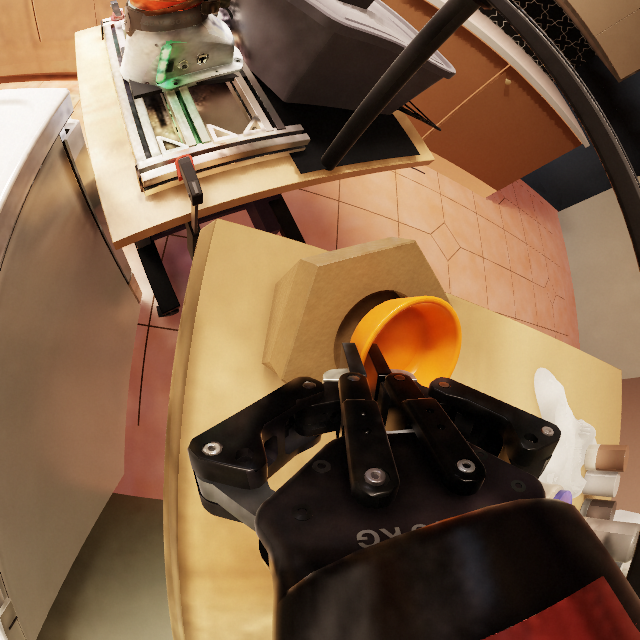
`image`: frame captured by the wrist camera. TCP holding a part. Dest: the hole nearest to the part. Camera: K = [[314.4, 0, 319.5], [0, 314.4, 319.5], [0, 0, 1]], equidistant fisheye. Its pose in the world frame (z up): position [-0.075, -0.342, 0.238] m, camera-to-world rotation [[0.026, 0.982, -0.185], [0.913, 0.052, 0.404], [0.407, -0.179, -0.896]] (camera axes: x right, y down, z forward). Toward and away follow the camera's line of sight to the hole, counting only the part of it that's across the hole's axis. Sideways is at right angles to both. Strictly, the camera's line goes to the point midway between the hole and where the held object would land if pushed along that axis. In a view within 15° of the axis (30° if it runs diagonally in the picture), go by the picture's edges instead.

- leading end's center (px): (388, 344)
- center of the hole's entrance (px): (381, 341)
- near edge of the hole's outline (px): (343, 318)
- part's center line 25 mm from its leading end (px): (413, 361)
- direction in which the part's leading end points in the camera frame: [-0.40, -0.32, 0.86]
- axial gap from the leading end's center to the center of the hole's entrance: 18 mm
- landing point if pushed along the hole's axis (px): (373, 334)
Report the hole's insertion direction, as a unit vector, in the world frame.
[-0.46, -0.03, -0.89]
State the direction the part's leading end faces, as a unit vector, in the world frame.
[-0.48, -0.03, -0.88]
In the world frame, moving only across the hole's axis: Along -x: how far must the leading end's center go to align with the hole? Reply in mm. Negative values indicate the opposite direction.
-4
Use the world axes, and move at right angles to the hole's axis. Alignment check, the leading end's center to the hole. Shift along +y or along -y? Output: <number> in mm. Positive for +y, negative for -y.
8
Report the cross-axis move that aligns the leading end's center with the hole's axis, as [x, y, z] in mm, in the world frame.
[4.2, 7.8, -2.4]
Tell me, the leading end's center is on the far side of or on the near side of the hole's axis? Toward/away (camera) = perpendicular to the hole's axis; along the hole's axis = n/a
near side
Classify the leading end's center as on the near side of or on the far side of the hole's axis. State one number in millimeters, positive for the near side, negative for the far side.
9
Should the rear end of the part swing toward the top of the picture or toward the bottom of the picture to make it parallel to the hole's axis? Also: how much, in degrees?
up, 1°
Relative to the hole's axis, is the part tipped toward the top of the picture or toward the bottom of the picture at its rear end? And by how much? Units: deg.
down, 1°
